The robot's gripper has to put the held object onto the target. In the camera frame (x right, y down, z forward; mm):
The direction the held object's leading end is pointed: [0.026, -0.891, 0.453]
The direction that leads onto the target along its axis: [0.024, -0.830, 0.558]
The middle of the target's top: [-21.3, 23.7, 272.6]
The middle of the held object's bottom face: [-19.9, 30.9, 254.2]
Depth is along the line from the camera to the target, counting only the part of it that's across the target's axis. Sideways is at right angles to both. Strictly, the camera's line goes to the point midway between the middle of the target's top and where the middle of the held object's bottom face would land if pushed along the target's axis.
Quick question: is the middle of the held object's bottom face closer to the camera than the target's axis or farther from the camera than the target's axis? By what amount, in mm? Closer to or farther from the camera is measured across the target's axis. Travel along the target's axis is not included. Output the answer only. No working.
closer, 11.4 mm
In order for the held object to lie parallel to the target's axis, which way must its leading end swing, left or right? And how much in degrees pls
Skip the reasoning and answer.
right, 1°
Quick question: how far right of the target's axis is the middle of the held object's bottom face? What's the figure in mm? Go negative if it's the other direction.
0.6
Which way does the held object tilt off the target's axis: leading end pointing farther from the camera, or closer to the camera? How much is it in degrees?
closer, 7°
